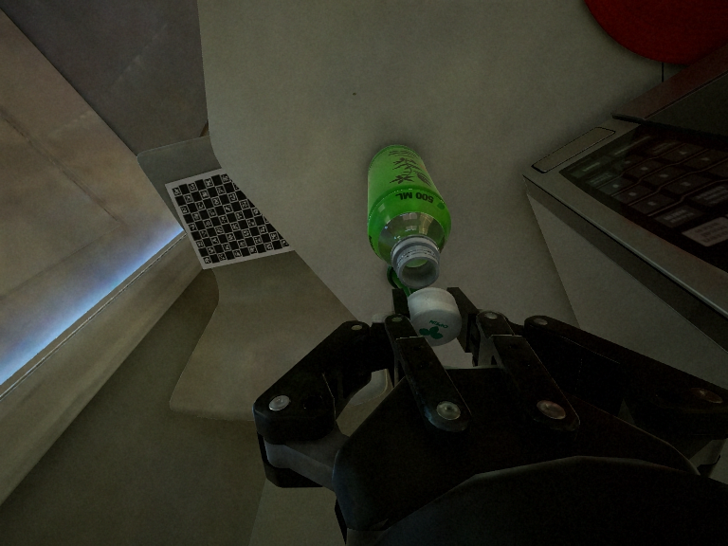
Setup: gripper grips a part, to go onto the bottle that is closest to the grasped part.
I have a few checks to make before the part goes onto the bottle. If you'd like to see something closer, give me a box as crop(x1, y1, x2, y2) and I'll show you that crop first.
crop(370, 240, 480, 350)
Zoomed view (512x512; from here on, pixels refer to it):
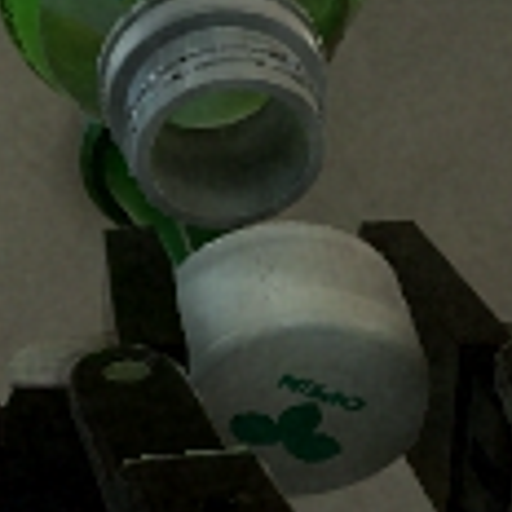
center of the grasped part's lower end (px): [274, 311]
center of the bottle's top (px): [229, 157]
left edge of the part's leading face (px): [155, 336]
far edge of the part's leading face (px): [294, 393]
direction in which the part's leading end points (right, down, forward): [0.02, -0.59, 0.81]
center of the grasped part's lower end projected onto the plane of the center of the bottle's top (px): [248, 204]
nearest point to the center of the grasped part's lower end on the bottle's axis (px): [254, 262]
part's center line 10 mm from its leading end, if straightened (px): [289, 371]
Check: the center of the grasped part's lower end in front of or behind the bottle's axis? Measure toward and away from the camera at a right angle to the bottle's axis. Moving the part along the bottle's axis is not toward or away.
behind
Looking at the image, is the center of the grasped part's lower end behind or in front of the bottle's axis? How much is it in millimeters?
behind, 8.5 mm
